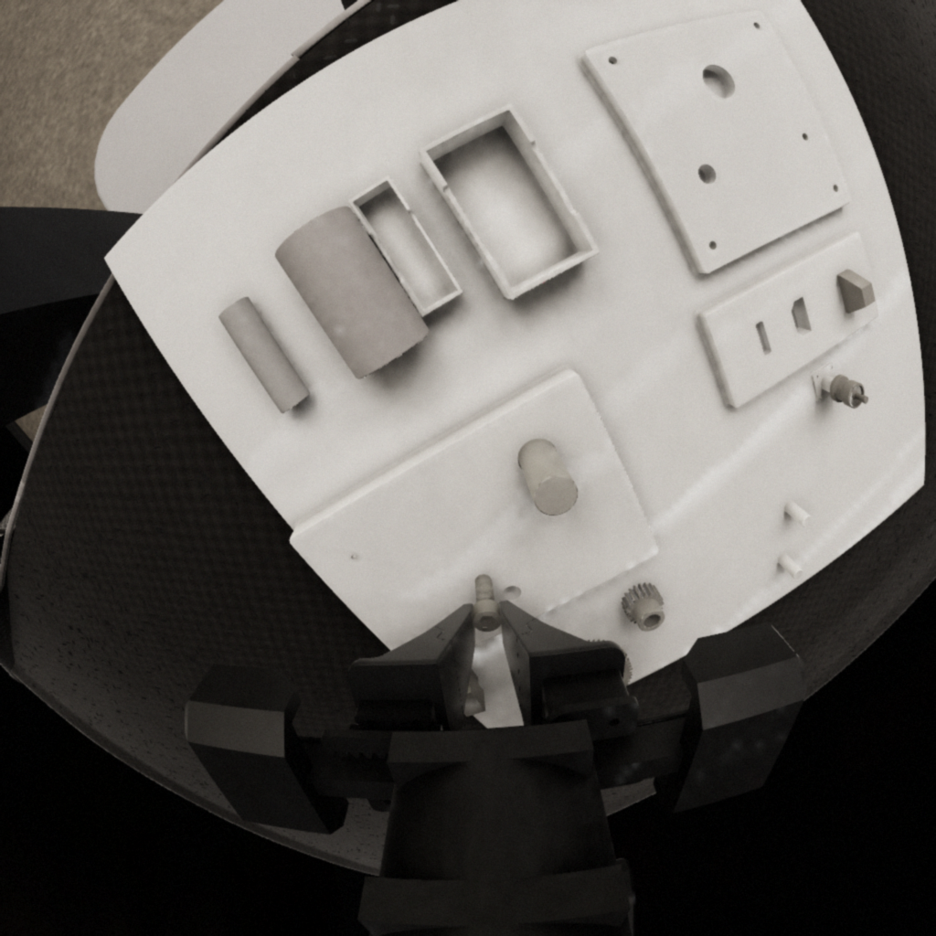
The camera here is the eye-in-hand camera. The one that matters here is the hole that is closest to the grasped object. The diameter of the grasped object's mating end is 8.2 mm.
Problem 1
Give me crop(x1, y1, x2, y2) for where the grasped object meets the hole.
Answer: crop(400, 510, 550, 660)
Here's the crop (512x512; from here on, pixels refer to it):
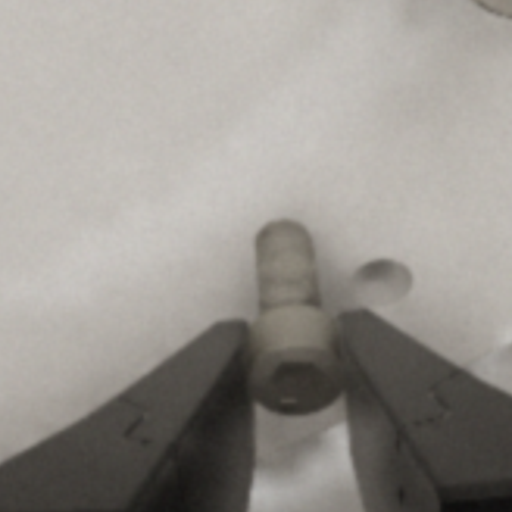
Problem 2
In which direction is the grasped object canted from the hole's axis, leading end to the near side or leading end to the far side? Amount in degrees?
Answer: 1° to the near side
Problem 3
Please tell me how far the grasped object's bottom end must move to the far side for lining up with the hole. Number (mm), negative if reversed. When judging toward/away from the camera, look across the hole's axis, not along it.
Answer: 12.0
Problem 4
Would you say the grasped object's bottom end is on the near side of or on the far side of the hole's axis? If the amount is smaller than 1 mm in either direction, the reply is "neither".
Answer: Near side
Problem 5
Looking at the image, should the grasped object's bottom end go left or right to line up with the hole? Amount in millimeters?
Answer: 12.7 mm right
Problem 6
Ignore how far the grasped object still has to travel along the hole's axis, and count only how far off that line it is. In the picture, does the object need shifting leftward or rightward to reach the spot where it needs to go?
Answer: It needs shifting rightward.
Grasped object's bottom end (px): (283, 241)
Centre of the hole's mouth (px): (381, 284)
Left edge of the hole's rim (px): (350, 289)
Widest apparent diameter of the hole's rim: 62 px
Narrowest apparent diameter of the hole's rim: 46 px
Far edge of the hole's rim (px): (384, 307)
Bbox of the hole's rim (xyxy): [350, 260, 411, 307]
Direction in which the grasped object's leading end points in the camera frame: [-0.04, -0.42, 0.91]
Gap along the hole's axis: 1.5 mm
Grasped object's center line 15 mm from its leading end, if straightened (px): (292, 310)
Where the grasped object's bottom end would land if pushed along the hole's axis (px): (283, 235)
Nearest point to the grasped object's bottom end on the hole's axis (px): (382, 291)
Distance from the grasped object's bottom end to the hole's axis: 17.5 mm
